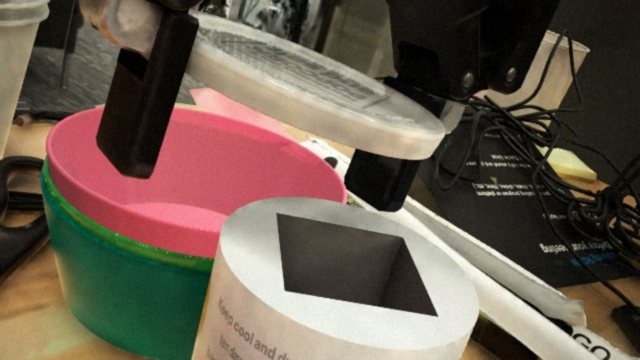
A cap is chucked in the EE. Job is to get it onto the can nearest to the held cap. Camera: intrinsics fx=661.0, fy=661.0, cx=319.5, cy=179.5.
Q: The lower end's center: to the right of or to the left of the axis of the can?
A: Left
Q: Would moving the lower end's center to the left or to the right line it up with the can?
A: Right
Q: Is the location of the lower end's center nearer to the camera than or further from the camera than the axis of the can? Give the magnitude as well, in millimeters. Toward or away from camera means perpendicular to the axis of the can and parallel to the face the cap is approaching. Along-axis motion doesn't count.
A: Further, 3.9 mm
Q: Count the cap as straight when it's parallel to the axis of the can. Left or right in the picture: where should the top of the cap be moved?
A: Left
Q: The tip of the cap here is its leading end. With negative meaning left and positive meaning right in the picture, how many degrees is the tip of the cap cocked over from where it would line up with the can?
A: -6°
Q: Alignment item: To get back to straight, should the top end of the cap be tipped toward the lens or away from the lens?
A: The top end should be tipped 6° toward the lens.
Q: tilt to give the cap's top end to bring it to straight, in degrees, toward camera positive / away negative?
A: +6°
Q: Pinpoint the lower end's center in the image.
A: (297, 92)
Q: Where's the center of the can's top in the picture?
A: (351, 260)
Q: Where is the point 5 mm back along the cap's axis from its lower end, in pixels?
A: (304, 75)
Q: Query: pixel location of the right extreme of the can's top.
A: (480, 300)
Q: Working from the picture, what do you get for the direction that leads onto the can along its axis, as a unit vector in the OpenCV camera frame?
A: [-0.27, 0.89, 0.38]
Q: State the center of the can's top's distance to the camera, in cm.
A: 18.5 cm
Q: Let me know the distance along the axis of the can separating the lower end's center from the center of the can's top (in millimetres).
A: 40.4 mm
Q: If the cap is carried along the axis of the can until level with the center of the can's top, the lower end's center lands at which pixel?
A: (260, 225)
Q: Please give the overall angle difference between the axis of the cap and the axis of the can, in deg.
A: 9 degrees
